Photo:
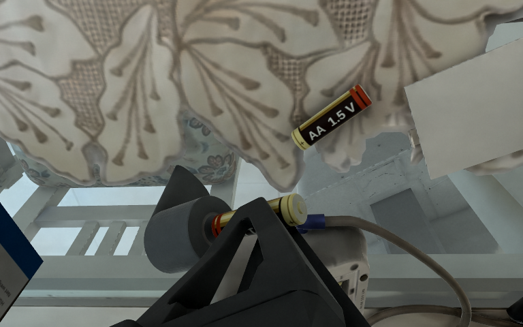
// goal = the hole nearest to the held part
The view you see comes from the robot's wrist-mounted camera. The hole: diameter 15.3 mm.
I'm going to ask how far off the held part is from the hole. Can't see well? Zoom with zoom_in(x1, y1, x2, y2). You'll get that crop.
zoom_in(180, 170, 300, 290)
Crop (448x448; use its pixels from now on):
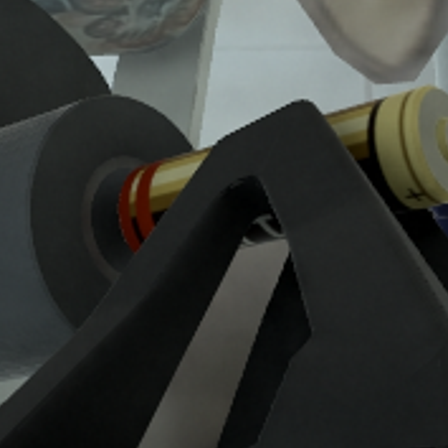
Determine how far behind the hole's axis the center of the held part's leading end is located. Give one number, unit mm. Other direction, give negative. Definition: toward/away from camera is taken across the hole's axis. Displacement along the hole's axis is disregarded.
2.1
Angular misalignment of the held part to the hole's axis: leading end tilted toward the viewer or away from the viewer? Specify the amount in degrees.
Toward, 3 degrees
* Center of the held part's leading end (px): (149, 216)
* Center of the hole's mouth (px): (132, 222)
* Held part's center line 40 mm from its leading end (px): (386, 156)
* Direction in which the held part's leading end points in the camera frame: [-0.80, 0.29, 0.52]
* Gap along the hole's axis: 1.5 mm
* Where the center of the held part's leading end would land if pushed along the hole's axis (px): (142, 218)
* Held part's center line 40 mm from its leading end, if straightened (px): (377, 158)
